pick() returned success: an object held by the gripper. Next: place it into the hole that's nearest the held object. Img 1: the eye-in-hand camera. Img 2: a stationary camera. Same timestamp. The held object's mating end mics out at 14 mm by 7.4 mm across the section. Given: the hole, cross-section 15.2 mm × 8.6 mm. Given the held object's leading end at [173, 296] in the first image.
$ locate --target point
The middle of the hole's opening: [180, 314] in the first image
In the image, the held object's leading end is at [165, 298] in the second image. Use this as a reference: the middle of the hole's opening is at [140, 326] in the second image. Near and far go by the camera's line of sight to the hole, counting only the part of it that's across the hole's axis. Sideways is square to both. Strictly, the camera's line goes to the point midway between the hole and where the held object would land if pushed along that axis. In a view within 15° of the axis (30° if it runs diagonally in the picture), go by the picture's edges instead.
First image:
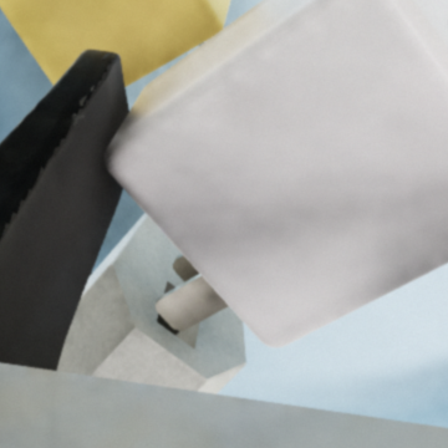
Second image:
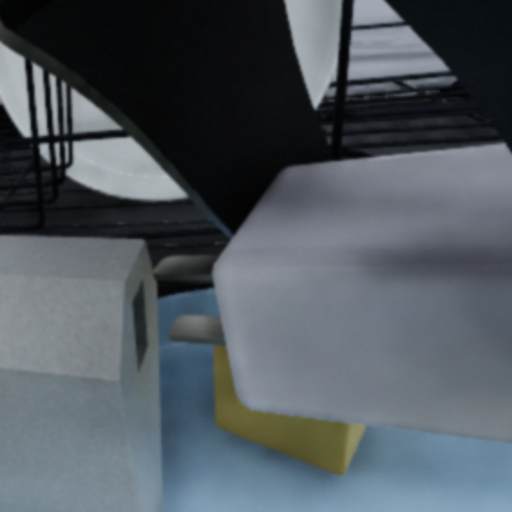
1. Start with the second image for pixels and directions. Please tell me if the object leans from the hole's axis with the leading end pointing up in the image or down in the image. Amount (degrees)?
2° down
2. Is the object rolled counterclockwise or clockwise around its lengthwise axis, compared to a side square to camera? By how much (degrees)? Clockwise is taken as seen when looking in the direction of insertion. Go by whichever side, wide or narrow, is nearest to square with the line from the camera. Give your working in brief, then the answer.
Across its leading end, its midline runs from [157, 264] to [173, 330]
Square to the camera, that would run from [166, 260] to [164, 336]
So it's rolled about 31° counterclockwise
So: 31° counterclockwise
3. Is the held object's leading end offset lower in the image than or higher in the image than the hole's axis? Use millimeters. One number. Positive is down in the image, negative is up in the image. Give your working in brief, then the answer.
Leading end at [165, 298], hole at [140, 326]
Gap along the axis ≈ 4.0 mm
Pushed straight in, it lands at [144, 297]
Its miss has a component of 28.8 px up in the image
Scale that way ≈ 5.43 px/mm
Offset = 28.8 / 5.43 = 5.3 mm
So: -5.3
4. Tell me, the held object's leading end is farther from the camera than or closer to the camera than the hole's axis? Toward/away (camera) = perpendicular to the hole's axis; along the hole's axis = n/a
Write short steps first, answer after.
The second image: leading end at [165, 298], hole at [140, 326]
The first image: leading end at [173, 296], hole at [180, 314]
Let g be the gap along the axis, d the offset away from the second image's camera, and s the offset downward in the second image
s ≈ -5.3 mm
In the second image it looks 4.2 mm out along the axis: 0.98 g + 0.21 d + 0.01 s = 4.2
In the first image it looks -3.0 mm across the axis (right is positive): -0.95 d + 0.3 s = -3.0
Solving: g = 4.0 mm, d = 1.5 mm
So: Farther
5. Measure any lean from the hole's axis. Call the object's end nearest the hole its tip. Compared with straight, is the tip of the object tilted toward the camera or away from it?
The tip is tilted 16° away from the camera.
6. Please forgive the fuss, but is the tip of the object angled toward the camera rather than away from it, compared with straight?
No
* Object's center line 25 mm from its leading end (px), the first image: [284, 232]
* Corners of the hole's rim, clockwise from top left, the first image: [167, 280], [202, 307], [194, 349], [156, 321]
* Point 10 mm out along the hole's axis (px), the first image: [214, 277]
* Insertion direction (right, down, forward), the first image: [-0.61, 0.68, 0.40]
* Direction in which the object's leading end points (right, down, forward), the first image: [-0.74, 0.45, 0.50]
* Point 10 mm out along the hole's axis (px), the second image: [195, 330]
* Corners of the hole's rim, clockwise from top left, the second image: [143, 278], [147, 346], [138, 373], [132, 302]
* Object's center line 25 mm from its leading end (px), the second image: [308, 302]
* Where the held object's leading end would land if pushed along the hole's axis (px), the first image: [160, 311]
